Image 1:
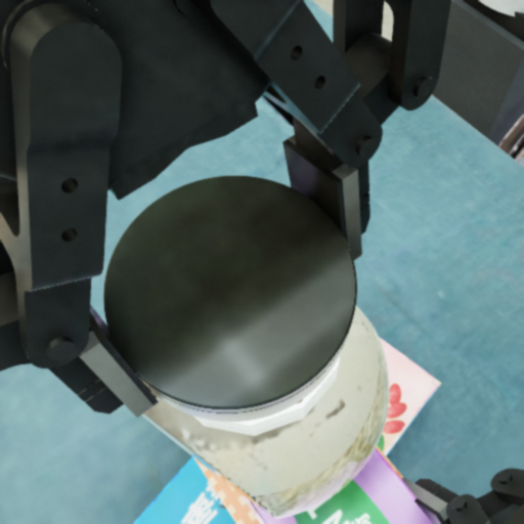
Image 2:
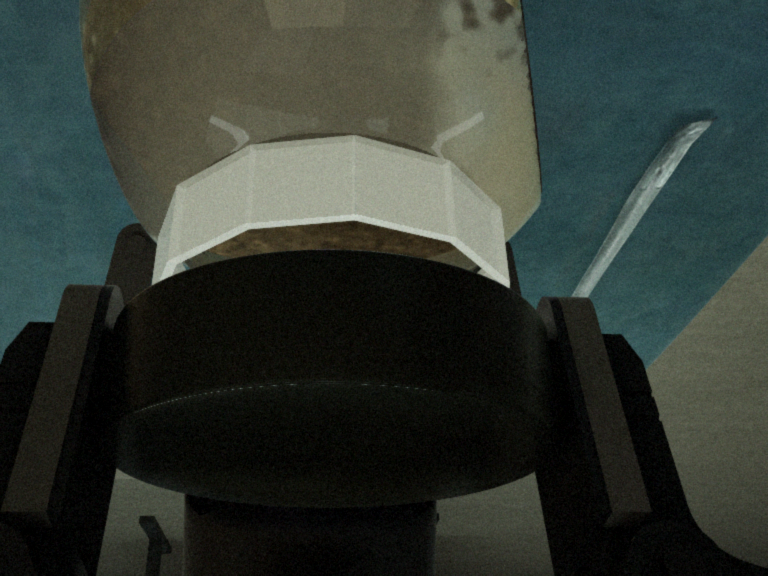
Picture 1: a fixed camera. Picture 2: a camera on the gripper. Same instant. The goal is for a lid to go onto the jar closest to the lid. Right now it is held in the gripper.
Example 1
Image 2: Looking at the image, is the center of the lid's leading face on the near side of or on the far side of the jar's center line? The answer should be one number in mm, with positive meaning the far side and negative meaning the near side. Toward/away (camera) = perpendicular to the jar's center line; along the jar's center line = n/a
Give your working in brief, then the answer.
Image 2: leading end at [333, 352], jar at [333, 319]
Image 1: leading end at [234, 304], jar at [245, 323]
Let g be the gap along the axis, d the offset away from image 2's camera, and s the offset to the right in image 2
s ≈ 0.0 mm
In image 2 it looks 5.0 mm out along the axis: 0.88 g + 0.47 d = 5.0
In image 1 it looks 6.0 mm out along the axis: 0.39 g - 0.82 d + 0.41 s = 6.0
Solving: g = 7.6 mm, d = -3.7 mm
So: -3.7

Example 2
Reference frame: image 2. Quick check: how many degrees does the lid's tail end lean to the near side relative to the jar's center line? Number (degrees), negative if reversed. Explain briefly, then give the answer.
If it were straight, the lid would be seen about 64° from end-on
It's seen about 68° from end-on
Its tail end leans 68 - 64 = 4° to the far side, so its leading end points to the near side
So: -4

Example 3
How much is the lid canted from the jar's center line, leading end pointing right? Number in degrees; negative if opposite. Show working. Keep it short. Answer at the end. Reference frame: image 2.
Leading end at [333, 352]
10 mm back along its center line: [332, 414]
If it were straight, that would be at [333, 412]
The difference has a component of 0.9 px left
At about 6.75 px/mm, that's 0.9 / 6.75 = 0.1 mm
Its tail end leans asin(0.1 / 10) = 1° that way, so its leading end points right
So: 1
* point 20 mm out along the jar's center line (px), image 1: [238, 294]
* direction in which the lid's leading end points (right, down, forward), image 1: [0.03, 0.43, 0.90]
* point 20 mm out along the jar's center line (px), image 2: [333, 436]
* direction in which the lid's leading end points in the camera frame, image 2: [-0.02, -0.89, 0.45]
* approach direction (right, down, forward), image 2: [-0.03, -0.86, 0.51]
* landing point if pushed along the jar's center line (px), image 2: [333, 308]
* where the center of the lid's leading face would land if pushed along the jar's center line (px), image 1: [237, 314]

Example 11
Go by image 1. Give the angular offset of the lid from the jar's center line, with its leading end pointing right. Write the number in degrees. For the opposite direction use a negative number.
-1
